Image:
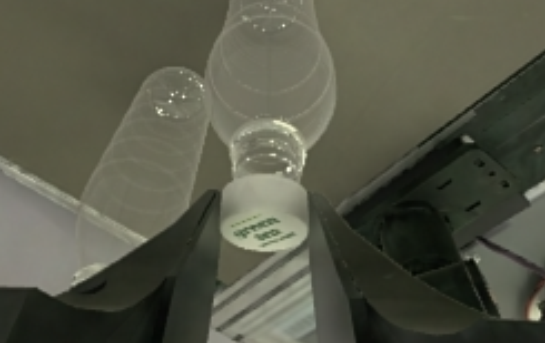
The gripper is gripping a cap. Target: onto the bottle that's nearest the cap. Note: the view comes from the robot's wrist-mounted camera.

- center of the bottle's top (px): (267, 179)
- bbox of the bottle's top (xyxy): [234, 153, 299, 203]
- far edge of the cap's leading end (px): (263, 220)
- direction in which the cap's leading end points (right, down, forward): [0.05, -0.69, 0.72]
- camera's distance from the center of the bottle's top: 16.4 cm
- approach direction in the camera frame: [0.06, -0.49, 0.87]
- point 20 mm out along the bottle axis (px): (265, 220)
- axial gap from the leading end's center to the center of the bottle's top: 12 mm
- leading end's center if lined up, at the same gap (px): (266, 203)
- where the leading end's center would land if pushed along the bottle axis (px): (265, 174)
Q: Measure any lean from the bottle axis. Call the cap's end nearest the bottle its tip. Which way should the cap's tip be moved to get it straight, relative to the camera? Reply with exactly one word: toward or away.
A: away
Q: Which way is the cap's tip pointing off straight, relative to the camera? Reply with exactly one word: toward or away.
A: toward
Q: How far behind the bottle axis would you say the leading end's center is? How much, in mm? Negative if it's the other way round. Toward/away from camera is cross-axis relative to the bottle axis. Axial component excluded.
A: -2
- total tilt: 15 degrees
